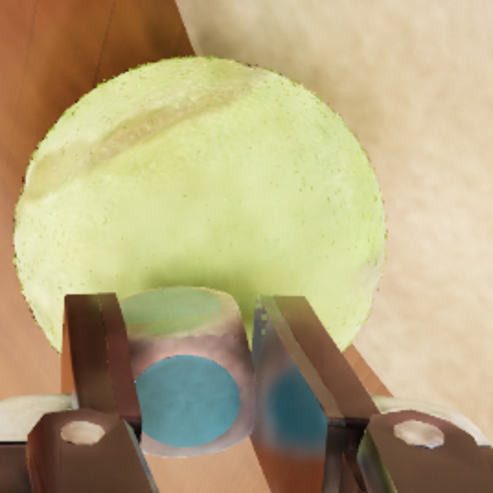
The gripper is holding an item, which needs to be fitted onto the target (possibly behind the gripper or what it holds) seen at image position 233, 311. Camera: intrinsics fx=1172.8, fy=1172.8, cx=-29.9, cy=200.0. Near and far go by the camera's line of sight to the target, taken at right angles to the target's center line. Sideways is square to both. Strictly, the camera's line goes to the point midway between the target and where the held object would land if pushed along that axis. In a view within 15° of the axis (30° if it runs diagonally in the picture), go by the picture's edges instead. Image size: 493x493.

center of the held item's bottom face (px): (168, 340)
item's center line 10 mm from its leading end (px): (178, 366)
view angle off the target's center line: 29.0°
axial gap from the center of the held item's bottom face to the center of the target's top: 1.2 mm
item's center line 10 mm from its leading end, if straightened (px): (180, 373)
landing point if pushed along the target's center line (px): (167, 337)

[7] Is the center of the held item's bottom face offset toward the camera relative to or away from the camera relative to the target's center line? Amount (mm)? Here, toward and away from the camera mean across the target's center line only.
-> 0.1 mm away

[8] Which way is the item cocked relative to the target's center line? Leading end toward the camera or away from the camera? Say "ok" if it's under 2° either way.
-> away

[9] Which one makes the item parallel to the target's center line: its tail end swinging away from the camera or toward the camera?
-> away
